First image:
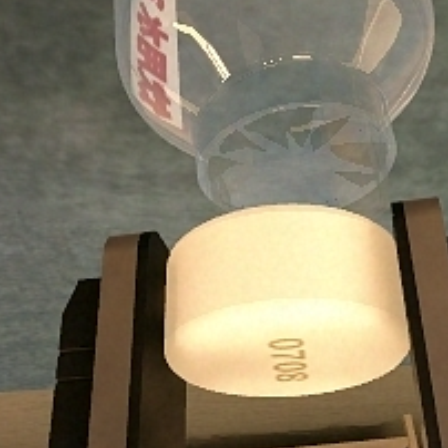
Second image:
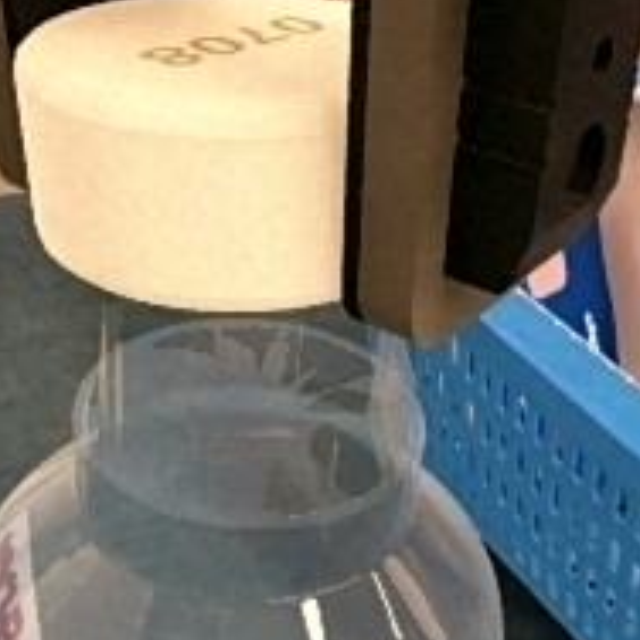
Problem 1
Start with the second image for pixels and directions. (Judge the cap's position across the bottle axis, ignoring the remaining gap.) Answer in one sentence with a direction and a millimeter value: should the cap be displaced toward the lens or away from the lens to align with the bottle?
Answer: It should be displaced 4.5 mm toward the lens.

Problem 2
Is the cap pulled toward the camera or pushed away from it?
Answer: pushed

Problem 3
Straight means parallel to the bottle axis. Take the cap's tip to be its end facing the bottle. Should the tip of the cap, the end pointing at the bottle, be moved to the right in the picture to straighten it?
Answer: No

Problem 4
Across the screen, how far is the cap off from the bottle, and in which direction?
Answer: 2.2 mm to the left

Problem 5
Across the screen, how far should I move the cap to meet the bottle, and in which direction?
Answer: 2.2 mm to the right

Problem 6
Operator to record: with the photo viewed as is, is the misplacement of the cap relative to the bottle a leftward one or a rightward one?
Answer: Leftward

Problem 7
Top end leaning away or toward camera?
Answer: away

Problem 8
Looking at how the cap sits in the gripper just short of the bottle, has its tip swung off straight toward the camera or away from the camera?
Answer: Its tip has swung 2° toward the camera.

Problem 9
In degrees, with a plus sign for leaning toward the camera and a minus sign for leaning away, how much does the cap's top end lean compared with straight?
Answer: -2°
